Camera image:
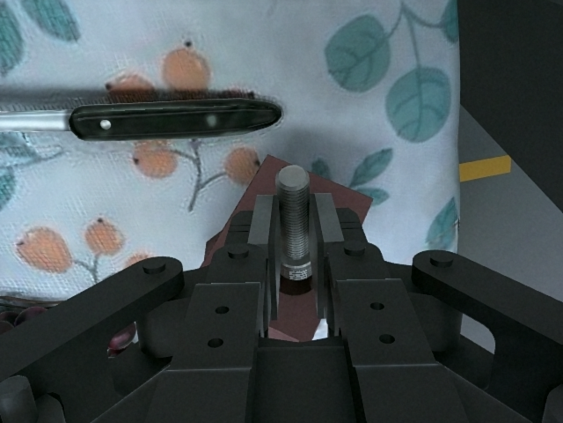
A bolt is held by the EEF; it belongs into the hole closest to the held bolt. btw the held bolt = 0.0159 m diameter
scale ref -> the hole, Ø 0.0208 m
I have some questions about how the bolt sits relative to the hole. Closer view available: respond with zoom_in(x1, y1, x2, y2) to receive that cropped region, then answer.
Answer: zoom_in(200, 170, 390, 360)
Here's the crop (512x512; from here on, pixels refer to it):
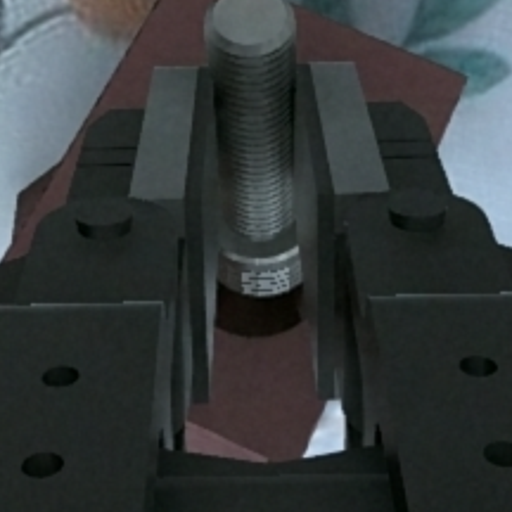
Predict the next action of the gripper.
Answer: Swing the bolt's back end 8° to the right and 3° toward the viewer, pivoting on its leading end. Then slide it straight in.
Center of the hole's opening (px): [252, 267]
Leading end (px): [261, 246]
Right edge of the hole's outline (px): [326, 283]
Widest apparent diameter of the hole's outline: 150 px
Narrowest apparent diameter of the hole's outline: 137 px
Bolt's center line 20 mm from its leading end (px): [257, 166]
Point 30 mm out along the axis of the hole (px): [274, 167]
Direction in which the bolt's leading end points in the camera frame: [0.05, 0.57, 0.82]
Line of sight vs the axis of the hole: 24°
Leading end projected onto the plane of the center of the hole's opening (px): [256, 268]
